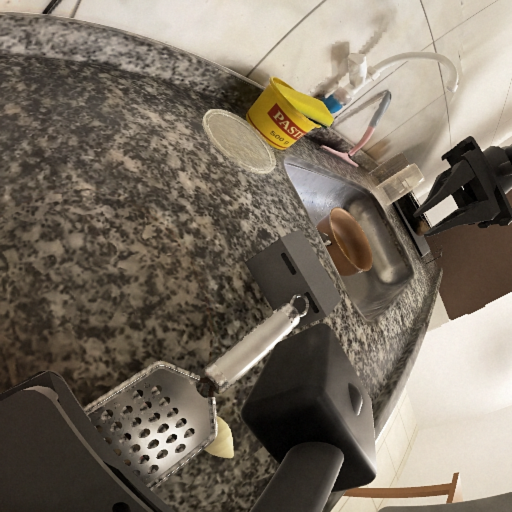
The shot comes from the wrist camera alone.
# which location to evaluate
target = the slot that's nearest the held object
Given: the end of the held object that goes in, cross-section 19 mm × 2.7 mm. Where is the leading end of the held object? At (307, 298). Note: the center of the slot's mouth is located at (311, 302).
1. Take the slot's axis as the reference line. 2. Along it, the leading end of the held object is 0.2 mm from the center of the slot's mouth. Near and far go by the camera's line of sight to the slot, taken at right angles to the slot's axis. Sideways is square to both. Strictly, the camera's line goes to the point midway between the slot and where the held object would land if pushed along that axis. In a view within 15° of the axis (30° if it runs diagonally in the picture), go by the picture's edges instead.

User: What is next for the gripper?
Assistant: Tilt the held object's tail end 8° closer to the camera, pivoting on its leading end. Move the held object 6 mm down in the image. Then guide it straight in.

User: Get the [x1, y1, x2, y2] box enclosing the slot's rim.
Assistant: [304, 291, 319, 313]

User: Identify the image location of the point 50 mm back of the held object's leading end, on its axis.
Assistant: (272, 329)

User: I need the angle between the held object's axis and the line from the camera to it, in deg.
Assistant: 44°

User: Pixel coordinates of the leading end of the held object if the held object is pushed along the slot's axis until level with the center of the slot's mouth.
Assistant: (307, 298)

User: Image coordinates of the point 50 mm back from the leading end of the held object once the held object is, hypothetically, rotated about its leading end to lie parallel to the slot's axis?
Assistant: (277, 325)
